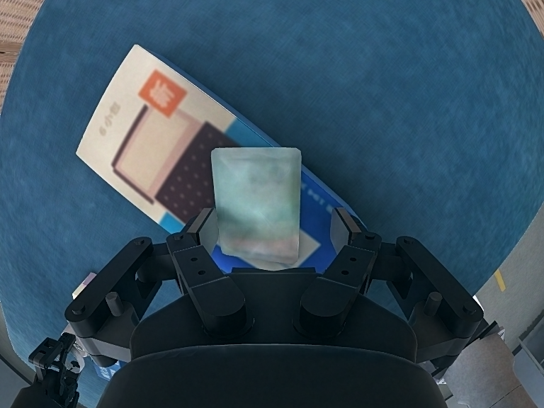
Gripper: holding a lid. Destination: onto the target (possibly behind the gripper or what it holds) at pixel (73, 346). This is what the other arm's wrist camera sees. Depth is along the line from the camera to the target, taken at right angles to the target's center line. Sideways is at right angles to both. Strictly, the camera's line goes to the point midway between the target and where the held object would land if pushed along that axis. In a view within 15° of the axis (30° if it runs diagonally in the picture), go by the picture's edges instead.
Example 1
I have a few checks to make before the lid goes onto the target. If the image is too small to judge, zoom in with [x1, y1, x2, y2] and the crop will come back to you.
[30, 300, 130, 400]
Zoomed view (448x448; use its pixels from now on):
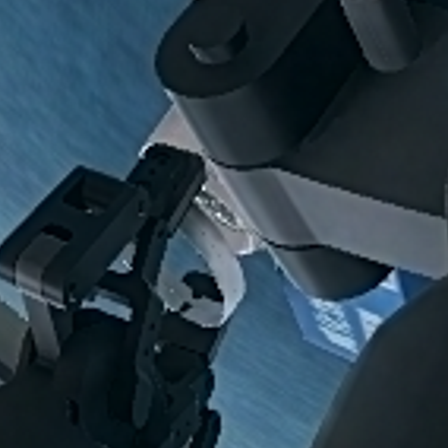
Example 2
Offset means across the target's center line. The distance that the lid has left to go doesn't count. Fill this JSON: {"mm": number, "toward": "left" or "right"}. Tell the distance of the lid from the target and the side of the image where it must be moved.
{"mm": 1.9, "toward": "left"}
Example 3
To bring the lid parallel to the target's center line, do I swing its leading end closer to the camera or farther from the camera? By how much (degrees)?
9° closer
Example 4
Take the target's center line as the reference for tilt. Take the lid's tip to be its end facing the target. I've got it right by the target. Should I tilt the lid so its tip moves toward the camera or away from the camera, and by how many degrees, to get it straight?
Tip toward the camera, 9°
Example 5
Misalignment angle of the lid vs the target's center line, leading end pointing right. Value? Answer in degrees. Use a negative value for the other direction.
11
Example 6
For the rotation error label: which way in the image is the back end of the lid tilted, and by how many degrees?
Left, 11°
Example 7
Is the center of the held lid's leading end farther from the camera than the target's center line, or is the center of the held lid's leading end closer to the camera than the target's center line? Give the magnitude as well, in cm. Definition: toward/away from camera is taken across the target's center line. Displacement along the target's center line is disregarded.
Hard to tell from this view: probably between 0.70 cm closer and 0.90 cm farther. A closer look or another angle would help.
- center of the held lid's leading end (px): (182, 239)
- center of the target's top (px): (196, 208)
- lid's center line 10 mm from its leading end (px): (166, 254)
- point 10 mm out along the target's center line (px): (183, 228)
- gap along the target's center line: 1.48 cm
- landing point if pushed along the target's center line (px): (201, 210)
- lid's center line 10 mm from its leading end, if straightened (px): (170, 259)
